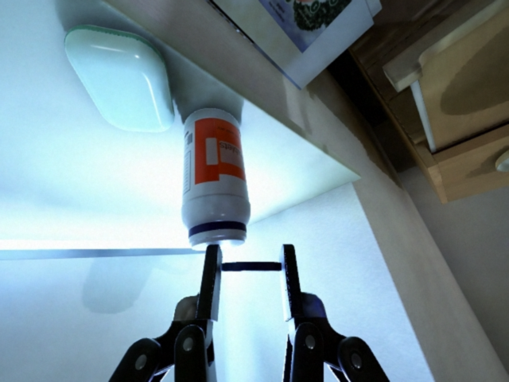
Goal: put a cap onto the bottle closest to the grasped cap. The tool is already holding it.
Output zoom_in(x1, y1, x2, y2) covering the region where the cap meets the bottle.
zoom_in(110, 150, 330, 370)
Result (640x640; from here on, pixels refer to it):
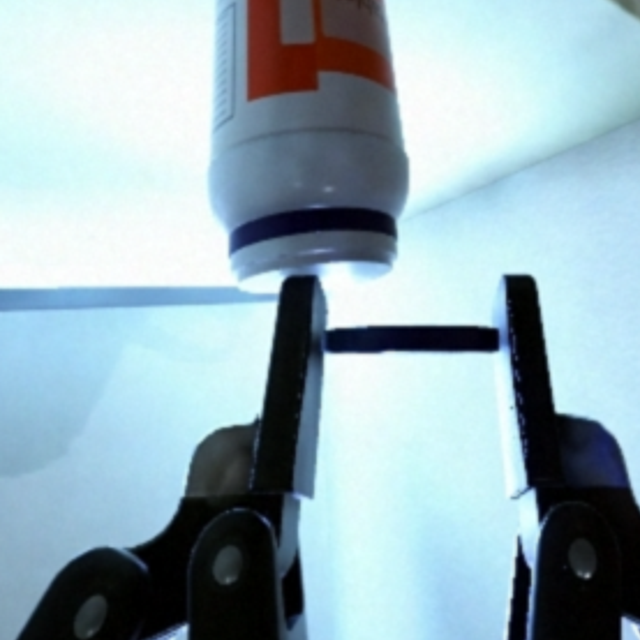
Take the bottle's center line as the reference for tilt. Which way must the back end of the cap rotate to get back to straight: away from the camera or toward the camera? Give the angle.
Toward the camera, 1.5°
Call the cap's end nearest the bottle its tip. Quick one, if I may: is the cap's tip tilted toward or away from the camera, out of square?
Toward
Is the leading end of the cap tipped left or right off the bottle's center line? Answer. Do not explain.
right
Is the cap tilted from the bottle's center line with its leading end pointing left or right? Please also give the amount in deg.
7.8 degrees right
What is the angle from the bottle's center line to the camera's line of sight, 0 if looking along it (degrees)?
80.0
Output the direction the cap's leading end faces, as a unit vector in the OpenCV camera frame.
[0.00, -0.91, 0.42]
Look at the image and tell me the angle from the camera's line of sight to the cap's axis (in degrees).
86.9
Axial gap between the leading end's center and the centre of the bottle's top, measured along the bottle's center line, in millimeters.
13.6 mm
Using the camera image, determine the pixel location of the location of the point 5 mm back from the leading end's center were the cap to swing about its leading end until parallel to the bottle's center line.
[416, 354]
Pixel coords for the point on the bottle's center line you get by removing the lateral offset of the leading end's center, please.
[320, 343]
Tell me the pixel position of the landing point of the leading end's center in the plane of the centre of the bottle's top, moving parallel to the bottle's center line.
[405, 267]
